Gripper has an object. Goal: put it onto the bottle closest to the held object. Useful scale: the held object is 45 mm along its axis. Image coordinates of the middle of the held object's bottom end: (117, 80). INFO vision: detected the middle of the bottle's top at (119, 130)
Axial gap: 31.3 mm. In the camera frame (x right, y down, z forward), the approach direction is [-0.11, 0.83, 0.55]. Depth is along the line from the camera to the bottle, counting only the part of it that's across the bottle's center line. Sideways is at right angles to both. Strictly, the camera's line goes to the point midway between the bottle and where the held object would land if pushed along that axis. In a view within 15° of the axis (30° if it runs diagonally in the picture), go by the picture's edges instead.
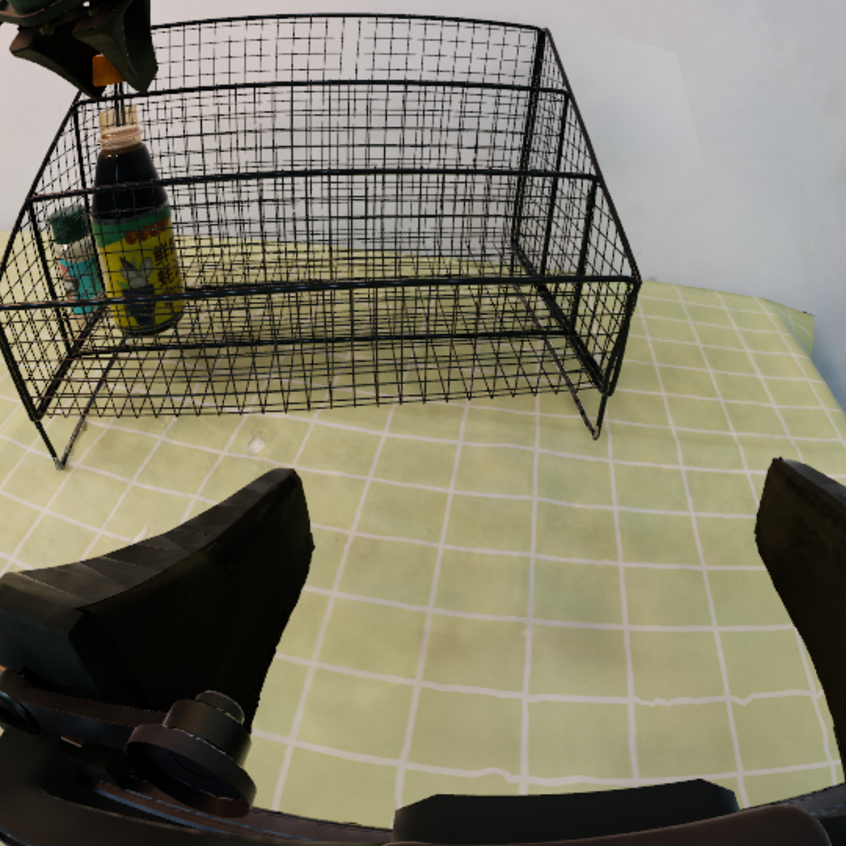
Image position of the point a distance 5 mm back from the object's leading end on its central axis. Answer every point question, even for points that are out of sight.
(117, 73)

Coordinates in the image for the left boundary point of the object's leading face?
(93, 85)

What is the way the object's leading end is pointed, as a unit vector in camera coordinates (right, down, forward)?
[-0.11, 0.82, 0.56]

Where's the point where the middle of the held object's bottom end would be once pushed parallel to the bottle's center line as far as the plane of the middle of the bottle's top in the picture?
(121, 129)

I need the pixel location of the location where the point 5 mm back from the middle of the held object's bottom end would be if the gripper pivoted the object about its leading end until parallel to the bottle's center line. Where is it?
(117, 72)
